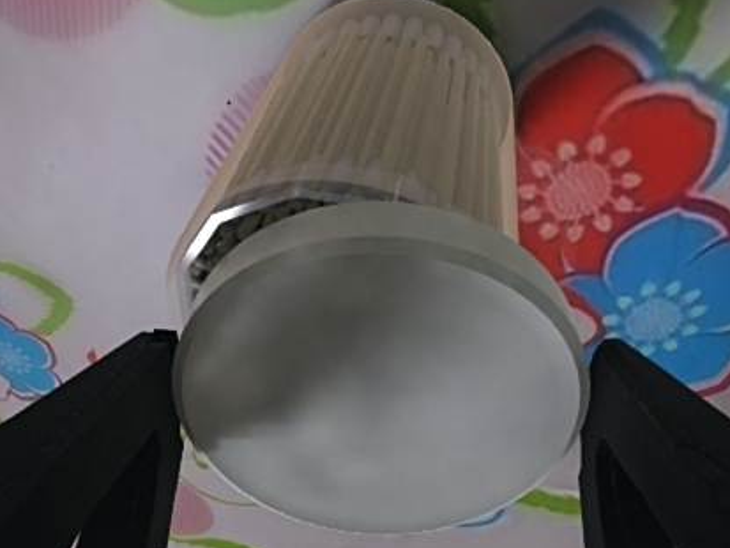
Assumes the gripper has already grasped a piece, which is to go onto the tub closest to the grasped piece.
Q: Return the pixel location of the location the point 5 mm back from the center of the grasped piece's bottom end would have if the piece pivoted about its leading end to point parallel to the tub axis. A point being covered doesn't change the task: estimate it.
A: [377, 400]

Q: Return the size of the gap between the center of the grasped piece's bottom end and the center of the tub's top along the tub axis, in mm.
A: 6.9

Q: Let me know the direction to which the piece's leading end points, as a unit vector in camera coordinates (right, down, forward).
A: [0.00, -0.37, 0.93]

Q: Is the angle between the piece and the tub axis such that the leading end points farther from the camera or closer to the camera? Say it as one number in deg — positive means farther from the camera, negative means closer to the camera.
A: 8

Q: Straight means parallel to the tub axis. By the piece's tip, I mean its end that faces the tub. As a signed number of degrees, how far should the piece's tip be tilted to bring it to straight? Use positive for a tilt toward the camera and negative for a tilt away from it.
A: +8°

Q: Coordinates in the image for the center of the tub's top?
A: [337, 331]

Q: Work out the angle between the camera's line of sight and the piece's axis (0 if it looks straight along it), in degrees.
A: 42

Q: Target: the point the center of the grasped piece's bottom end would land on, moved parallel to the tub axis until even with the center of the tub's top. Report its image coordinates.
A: [388, 338]

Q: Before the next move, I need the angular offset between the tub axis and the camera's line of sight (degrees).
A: 47

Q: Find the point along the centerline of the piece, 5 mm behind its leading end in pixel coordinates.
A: [382, 398]

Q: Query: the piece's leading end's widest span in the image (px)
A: 392

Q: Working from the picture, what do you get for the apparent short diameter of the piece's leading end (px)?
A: 292

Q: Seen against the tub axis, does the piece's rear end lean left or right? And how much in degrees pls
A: 6° right

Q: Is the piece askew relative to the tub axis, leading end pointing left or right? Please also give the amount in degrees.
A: 6° left

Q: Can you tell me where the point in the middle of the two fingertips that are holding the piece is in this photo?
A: [380, 377]

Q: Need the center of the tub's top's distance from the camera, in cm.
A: 10.7 cm

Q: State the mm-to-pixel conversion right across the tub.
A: 6.8

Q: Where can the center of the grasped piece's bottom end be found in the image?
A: [382, 373]

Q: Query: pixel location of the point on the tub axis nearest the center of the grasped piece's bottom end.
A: [329, 366]
